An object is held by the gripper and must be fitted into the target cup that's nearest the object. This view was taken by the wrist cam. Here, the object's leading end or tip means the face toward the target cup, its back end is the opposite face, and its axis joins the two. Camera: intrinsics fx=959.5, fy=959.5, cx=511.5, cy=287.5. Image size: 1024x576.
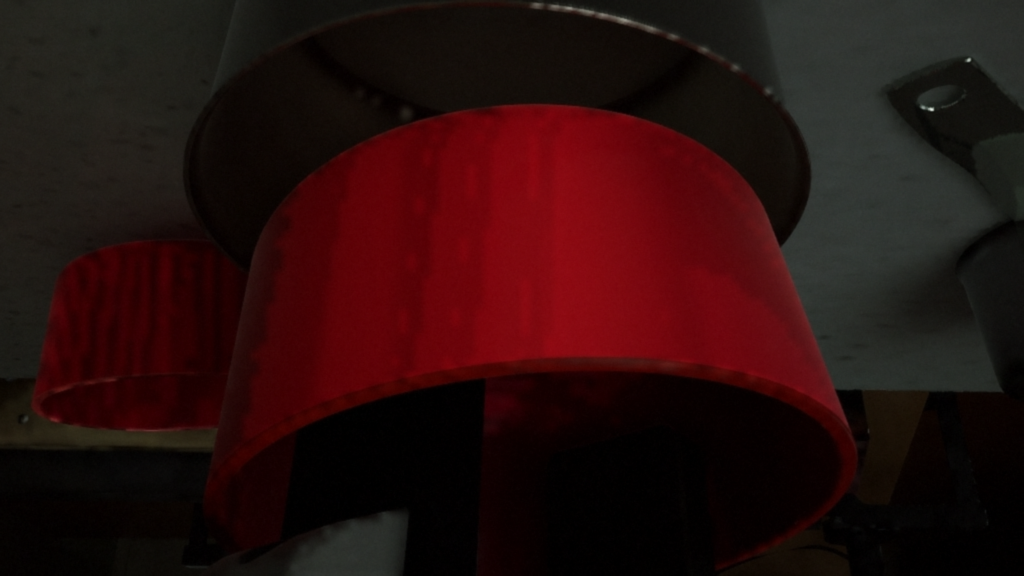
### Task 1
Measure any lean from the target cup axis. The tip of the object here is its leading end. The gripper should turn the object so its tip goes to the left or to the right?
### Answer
So the tip goes to the right.

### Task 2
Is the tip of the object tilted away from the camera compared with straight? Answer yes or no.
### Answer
yes

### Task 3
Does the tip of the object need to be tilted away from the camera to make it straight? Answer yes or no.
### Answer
no

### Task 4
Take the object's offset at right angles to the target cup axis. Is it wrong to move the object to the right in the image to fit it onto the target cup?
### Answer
Yes
